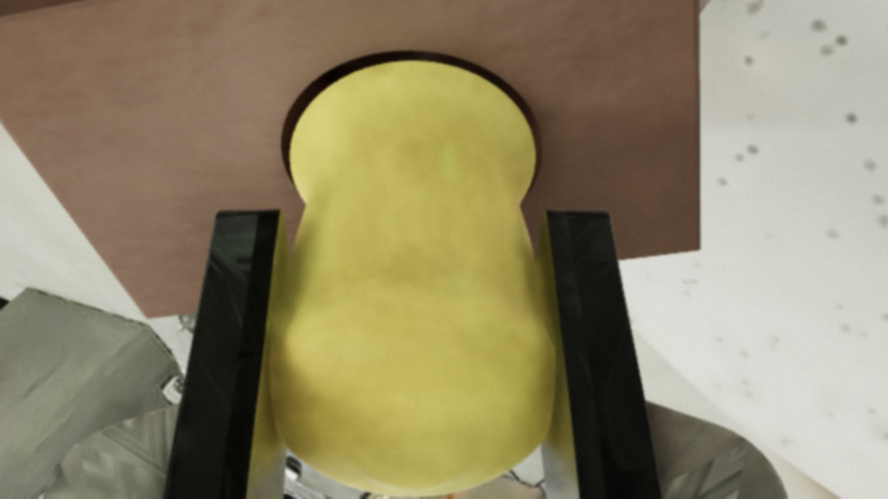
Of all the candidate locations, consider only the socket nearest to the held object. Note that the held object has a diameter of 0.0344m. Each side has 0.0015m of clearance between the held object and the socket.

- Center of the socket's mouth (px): (411, 156)
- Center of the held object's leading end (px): (412, 162)
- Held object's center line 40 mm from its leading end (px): (412, 394)
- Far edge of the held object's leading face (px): (409, 249)
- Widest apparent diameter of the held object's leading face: 245 px
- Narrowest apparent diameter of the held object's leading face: 190 px
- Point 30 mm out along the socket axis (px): (404, 327)
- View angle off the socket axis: 43 deg
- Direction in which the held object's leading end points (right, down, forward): [-0.01, -0.67, 0.74]
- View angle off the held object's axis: 39 deg
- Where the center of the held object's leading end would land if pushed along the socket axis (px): (413, 153)

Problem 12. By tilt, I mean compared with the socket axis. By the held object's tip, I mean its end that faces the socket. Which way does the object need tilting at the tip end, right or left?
Right

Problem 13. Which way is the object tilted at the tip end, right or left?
Left

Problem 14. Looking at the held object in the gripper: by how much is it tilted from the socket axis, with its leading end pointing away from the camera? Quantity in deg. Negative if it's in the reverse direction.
5

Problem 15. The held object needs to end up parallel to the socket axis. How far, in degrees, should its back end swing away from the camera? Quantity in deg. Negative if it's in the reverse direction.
5
